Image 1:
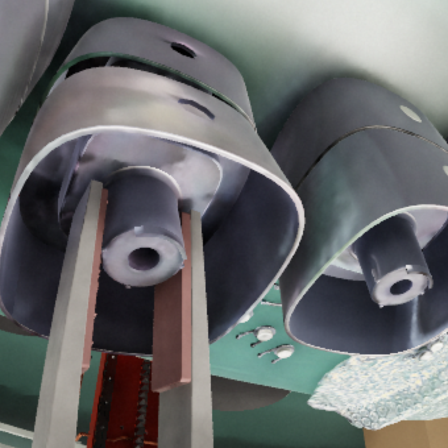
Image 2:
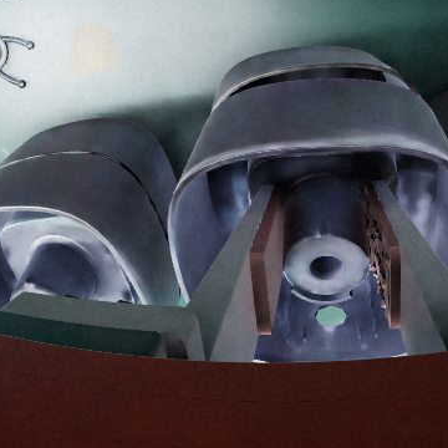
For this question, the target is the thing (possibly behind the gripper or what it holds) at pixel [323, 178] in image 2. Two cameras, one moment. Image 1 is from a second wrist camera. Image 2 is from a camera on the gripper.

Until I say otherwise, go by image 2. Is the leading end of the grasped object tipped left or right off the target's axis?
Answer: right
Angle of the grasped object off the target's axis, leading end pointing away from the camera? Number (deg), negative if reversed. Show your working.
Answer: Leading end at (323, 190)
30 mm back along its center line: (325, 249)
If it were straight, that would be at (339, 236)
The difference has a component of 9.2 px away from the camera
At about 2.91 px/mm, that's 9.2 / 2.91 = 3.2 mm
Its back end leans asin(3.2 / 30) = 6° that way, so its leading end points towards the camera
=> -6
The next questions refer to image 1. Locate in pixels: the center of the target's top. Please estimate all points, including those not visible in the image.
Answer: (133, 165)
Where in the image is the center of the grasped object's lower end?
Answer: (134, 184)
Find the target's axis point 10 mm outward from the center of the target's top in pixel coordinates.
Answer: (130, 182)
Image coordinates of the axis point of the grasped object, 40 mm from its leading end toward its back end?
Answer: (144, 265)
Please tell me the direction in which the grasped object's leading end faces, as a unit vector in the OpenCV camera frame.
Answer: [-0.11, -0.61, 0.78]
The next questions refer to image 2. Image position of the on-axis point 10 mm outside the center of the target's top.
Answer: (327, 190)
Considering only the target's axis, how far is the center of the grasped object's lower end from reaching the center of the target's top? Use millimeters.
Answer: 10.1 mm
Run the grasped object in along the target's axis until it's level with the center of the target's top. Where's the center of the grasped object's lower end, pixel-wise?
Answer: (319, 178)
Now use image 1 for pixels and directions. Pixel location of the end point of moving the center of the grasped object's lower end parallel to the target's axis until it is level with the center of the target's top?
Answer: (137, 167)
